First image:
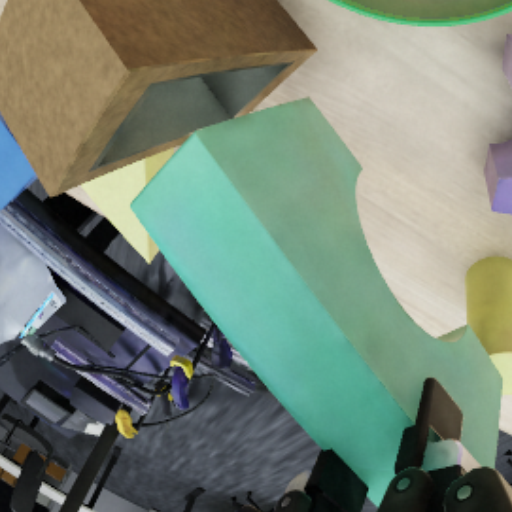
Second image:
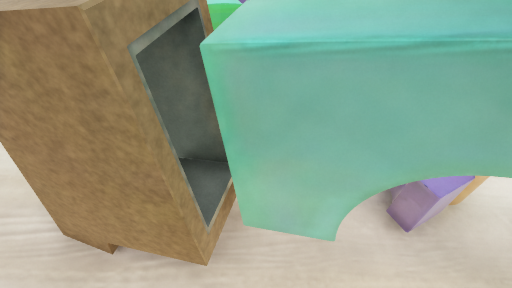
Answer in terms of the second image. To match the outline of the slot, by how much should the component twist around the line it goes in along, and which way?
Anticlockwise, 2°.
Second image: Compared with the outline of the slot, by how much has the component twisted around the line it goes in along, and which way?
Clockwise, 2°.
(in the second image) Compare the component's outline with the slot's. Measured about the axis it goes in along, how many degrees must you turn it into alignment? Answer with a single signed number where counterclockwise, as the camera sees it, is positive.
+2 degrees
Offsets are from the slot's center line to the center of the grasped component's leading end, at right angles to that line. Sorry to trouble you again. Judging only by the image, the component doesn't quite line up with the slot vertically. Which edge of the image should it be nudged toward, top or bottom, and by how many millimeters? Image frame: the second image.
Bottom, 3 mm
